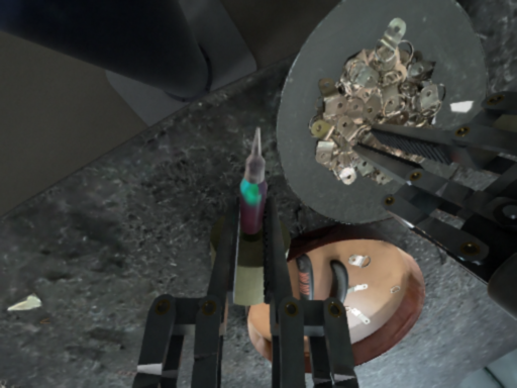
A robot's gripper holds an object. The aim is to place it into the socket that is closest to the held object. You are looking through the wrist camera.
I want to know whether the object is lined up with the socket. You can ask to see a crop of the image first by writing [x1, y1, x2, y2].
[190, 140, 320, 270]
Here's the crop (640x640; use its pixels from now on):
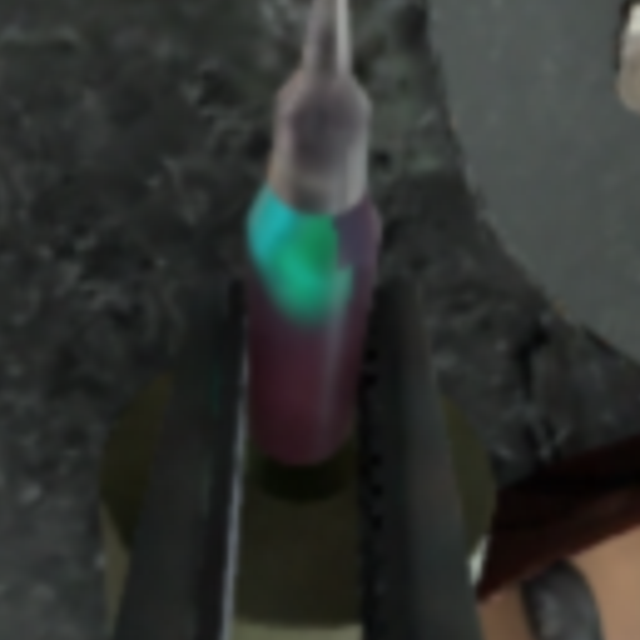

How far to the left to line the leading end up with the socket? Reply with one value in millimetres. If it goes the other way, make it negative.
-0.7

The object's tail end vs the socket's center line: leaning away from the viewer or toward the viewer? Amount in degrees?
13° toward

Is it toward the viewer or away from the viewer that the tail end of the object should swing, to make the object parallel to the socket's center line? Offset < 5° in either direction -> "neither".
away

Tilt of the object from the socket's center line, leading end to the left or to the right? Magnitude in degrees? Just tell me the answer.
0°
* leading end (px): (298, 422)
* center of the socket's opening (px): (299, 459)
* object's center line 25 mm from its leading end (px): (306, 320)
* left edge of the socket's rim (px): (241, 454)
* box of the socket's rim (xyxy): [241, 419, 357, 503]
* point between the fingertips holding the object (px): (304, 339)
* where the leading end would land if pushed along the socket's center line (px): (295, 467)
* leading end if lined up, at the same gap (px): (303, 414)
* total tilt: 13°
